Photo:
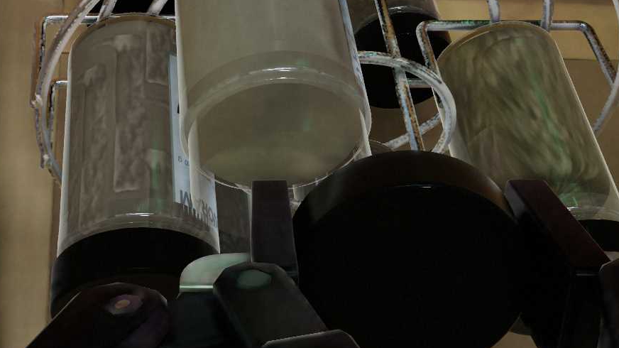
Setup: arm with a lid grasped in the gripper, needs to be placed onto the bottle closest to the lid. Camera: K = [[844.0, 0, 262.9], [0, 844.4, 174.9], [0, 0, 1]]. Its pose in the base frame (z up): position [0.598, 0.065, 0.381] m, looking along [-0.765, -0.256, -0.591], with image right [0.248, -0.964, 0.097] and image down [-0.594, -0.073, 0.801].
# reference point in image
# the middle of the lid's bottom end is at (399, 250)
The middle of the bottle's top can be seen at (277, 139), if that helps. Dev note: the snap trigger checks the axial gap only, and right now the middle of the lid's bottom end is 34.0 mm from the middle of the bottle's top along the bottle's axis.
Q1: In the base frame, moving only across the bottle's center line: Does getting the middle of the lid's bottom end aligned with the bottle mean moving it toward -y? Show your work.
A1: Move to the right ≈ -21.0 mm, along [0.41, -0.91, 0.00]
Move away from the viewer ≈ 1.4 mm, along [-0.91, -0.41, 0.00]
y: -21.0 × -0.91 + 1.4 × -0.41 = 18.5 mm
Answer: No
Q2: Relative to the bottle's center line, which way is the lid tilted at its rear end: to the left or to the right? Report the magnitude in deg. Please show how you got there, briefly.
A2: Leading end at (399, 250)
10 mm back along its center line: (407, 282)
If it were straight, that would be at (410, 295)
The difference has a component of 1.2 px to the left
At about 5.4 px/mm, that's 1.2 / 5.4 = 0.2 mm
Its rear end leans asin(0.2 / 10) = 1° that way, so its leading end points to the right
Answer: Left, 1°
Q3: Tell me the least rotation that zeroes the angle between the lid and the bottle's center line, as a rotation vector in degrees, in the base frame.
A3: [11, -21, 0]
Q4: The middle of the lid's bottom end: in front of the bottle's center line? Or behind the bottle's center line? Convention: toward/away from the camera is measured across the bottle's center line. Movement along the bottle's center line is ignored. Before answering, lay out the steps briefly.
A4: Leading end at (399, 250), bottle at (277, 139)
Gap along the axis ≈ 34.0 mm
Pushed straight on, it lands at (370, 118)
Its miss has a component of 4.1 px toward the viewer
Scale that way ≈ 2.83 px/mm
Offset = 4.1 / 2.83 = 1.4 mm
Answer: In front
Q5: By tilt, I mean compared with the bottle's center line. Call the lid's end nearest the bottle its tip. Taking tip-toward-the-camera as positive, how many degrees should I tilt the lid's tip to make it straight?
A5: 24 degrees
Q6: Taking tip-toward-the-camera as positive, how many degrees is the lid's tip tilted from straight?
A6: -24 degrees
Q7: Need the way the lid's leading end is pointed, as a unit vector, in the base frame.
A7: [-0.36, -0.19, -0.91]
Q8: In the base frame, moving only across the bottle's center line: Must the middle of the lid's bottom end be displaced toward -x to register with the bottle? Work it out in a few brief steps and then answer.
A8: Move to the right ≈ -21.0 mm, along [0.41, -0.91, 0.00]
Move away from the viewer ≈ 1.4 mm, along [-0.91, -0.41, 0.00]
x: -21.0 × 0.41 + 1.4 × -0.91 = -9.9 mm
Answer: Yes
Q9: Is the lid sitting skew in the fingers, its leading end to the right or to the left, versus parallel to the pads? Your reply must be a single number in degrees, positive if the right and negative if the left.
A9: 1
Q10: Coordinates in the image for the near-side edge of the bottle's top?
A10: (261, 75)
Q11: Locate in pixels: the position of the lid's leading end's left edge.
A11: (286, 268)
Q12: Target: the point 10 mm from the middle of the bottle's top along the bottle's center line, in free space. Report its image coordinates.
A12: (282, 175)
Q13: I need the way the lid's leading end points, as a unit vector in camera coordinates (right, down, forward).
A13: [0.00, -0.51, 0.86]
